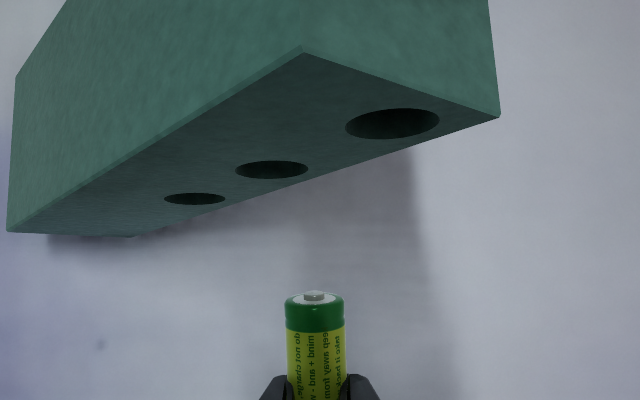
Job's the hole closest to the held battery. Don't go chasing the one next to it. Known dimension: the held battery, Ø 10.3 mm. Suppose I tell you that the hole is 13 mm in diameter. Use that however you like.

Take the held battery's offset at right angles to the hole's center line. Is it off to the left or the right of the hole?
right
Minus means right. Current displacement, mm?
-6.5 mm
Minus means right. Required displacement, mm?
6.5 mm
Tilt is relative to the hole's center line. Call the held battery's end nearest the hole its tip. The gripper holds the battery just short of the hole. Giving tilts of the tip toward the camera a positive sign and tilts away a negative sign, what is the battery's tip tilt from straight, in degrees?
+15°
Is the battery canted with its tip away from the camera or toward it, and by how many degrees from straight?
Tip toward the camera, 15°
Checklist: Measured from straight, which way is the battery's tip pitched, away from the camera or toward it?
The tip is pitched 15° toward the camera.
